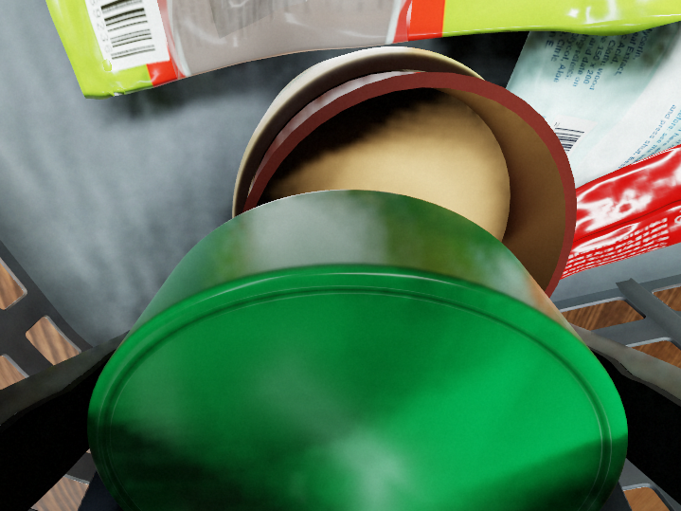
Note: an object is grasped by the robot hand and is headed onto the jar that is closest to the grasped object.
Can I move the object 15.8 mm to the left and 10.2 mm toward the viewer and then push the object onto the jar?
No. That move goes the wrong way. Tilt the object's tail end 5.9° to the right, pivoting on its leading end. Move the object 15.8 mm to the right and 10.2 mm toward the viewer. Then guide it straight on.
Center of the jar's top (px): (400, 275)
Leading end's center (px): (340, 387)
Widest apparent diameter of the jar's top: 362 px
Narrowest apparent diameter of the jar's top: 299 px
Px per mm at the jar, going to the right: 5.8
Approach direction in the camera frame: [-0.03, -0.59, 0.81]
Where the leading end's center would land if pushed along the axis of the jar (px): (333, 343)
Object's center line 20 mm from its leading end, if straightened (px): (355, 489)
